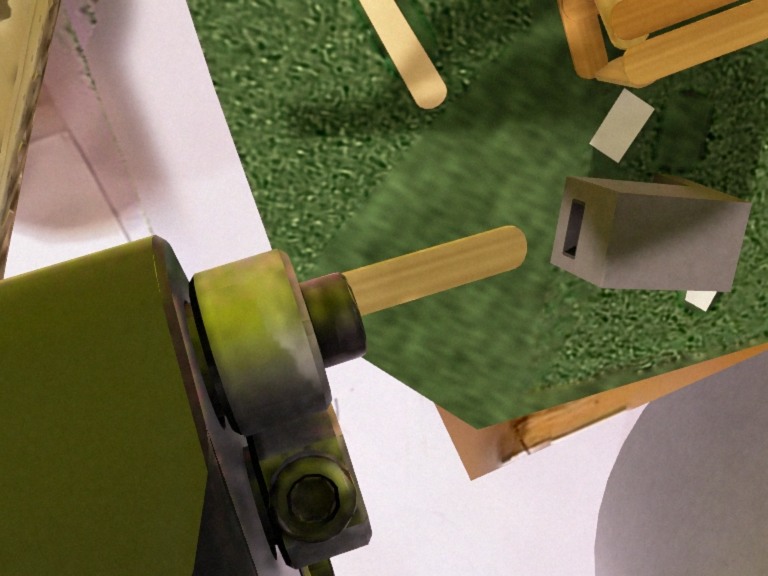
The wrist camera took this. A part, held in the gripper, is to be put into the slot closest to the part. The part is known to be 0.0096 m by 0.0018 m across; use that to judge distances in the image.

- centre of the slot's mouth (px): (573, 228)
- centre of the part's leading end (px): (525, 242)
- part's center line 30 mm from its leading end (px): (402, 279)
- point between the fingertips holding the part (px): (191, 337)
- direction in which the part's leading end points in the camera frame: [0.90, -0.27, 0.33]
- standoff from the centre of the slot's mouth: 25.1 mm
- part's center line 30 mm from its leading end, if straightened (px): (400, 236)
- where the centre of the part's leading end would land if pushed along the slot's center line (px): (618, 247)
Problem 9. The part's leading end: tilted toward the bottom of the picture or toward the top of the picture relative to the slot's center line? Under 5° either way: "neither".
up
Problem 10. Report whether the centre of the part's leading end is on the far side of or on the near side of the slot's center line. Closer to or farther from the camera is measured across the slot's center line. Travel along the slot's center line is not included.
near side
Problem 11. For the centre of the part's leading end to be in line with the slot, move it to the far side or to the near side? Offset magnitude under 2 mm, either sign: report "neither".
far side
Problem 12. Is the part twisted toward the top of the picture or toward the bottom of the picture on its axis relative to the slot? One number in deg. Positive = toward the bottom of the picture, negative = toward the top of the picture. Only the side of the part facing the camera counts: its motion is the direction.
-3.6
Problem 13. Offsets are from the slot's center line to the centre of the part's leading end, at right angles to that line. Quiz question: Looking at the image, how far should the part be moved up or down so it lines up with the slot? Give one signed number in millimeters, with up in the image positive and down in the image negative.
+3.8 mm
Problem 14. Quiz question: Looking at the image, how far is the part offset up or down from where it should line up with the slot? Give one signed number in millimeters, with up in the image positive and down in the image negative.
-3.8 mm
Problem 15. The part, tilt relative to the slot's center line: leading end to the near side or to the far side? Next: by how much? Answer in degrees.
near side, 1.2°
